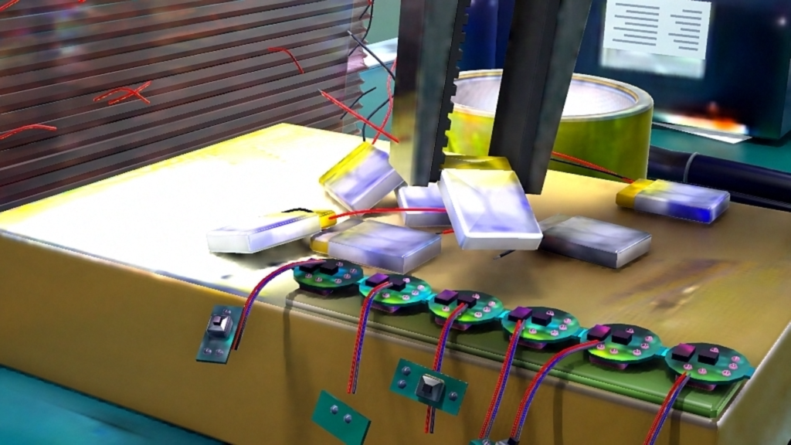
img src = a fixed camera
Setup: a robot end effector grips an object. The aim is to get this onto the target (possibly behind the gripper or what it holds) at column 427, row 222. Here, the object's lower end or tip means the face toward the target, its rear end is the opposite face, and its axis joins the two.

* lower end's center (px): [415, 141]
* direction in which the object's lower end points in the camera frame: [-0.24, 0.71, 0.66]
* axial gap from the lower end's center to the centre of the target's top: 31 mm
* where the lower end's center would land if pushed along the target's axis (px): [411, 254]
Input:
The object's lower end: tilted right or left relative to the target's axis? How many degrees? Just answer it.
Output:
left, 13°
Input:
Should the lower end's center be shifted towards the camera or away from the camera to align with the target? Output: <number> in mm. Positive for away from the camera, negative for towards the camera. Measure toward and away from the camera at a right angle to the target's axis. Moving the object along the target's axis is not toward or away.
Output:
27
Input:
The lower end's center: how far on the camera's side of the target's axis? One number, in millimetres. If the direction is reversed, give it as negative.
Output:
27
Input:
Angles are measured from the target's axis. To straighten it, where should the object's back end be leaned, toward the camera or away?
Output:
It should be leaned away from the camera.
